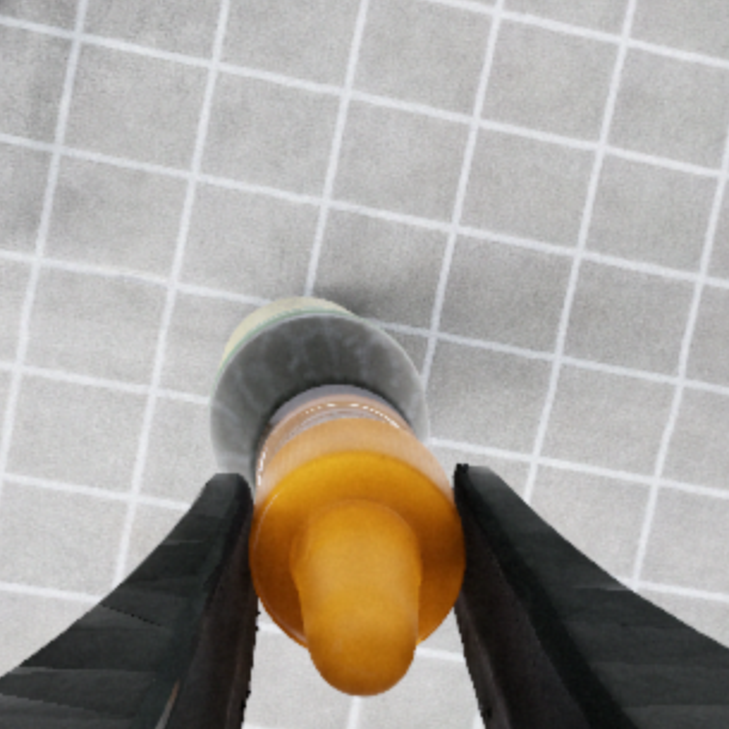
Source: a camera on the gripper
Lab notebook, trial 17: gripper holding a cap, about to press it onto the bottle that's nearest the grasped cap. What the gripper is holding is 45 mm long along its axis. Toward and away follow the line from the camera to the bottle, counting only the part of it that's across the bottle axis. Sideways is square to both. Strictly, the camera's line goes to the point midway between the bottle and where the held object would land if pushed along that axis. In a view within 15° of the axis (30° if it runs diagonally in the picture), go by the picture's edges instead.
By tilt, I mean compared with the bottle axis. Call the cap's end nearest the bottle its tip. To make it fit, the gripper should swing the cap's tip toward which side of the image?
Left
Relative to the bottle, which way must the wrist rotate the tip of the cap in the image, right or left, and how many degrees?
Left, 6 degrees
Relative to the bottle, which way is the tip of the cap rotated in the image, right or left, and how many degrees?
Right, 6 degrees
